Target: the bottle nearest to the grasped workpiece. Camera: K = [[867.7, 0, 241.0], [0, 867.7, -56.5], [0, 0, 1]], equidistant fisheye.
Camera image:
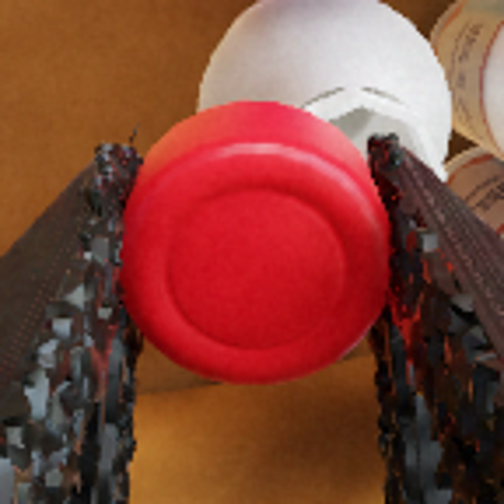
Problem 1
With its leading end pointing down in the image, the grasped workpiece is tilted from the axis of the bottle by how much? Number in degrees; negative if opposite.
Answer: -6
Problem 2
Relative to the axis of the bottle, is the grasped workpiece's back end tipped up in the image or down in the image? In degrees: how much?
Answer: down, 6 deg
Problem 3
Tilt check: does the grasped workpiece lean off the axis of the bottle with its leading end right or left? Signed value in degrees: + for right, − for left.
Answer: -1
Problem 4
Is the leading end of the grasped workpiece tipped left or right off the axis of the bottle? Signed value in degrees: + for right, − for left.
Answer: -1
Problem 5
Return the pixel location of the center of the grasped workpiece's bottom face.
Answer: (253, 222)
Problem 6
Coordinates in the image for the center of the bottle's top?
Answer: (361, 180)
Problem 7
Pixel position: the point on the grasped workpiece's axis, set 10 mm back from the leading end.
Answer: (255, 257)
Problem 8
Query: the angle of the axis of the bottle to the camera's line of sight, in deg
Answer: 14 deg
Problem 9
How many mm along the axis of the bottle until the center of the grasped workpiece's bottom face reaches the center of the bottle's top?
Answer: Hard to tell from nearly end-on: roughly 16 to 30 mm. A look from the side would settle it.
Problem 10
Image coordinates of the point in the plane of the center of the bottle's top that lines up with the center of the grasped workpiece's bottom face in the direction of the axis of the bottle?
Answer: (253, 183)
